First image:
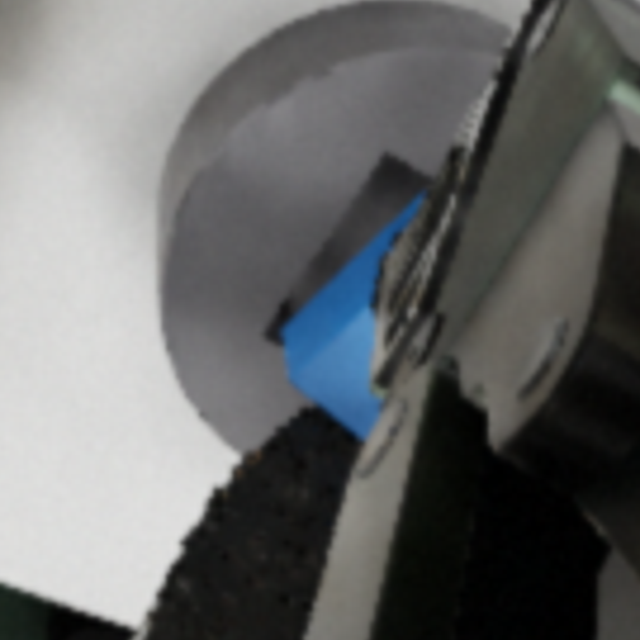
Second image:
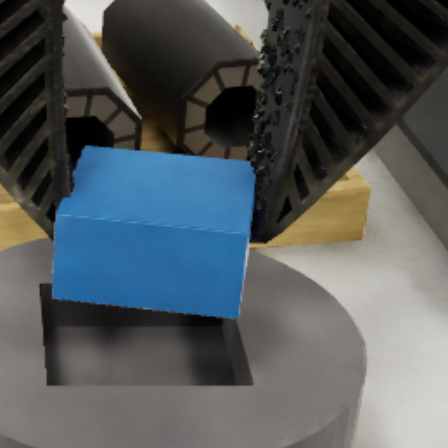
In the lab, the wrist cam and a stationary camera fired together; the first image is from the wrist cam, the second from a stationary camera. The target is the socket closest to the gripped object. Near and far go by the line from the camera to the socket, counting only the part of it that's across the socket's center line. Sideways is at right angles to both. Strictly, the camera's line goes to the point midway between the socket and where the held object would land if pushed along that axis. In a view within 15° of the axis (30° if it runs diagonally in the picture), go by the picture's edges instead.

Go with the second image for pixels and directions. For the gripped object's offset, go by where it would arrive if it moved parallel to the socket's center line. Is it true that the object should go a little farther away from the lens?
No
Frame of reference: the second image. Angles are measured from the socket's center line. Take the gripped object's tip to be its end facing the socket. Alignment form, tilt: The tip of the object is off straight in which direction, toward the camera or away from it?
The tip is off straight by 3° toward the camera.
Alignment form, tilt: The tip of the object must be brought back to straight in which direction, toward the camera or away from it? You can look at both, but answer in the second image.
The tip must be brought back 3° away from the camera.
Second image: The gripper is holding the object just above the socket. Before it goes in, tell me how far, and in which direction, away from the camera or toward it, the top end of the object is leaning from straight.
3 degrees, away from the camera
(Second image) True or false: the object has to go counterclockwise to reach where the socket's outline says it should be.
True.
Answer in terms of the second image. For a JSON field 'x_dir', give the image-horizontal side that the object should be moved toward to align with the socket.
left
